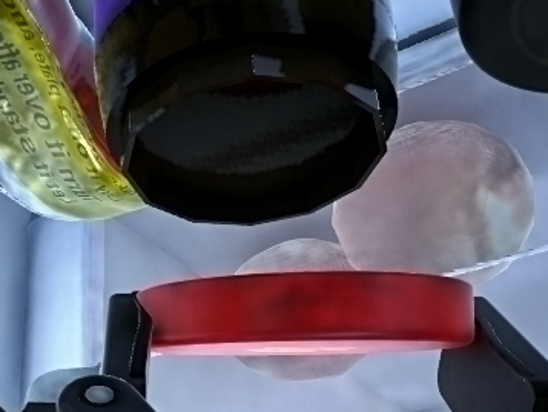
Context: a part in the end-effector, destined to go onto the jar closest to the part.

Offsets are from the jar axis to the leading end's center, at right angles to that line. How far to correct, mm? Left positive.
6.4 mm

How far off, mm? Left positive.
-6.4 mm

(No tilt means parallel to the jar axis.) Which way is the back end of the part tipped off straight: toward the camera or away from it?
The back end is tipped away from the camera.

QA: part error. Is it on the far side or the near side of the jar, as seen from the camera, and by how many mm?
Near side, 2.5 mm

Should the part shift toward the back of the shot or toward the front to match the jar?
Toward the back

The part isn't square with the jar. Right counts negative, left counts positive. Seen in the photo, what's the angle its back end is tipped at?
4°

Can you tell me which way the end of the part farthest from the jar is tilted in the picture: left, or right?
Left
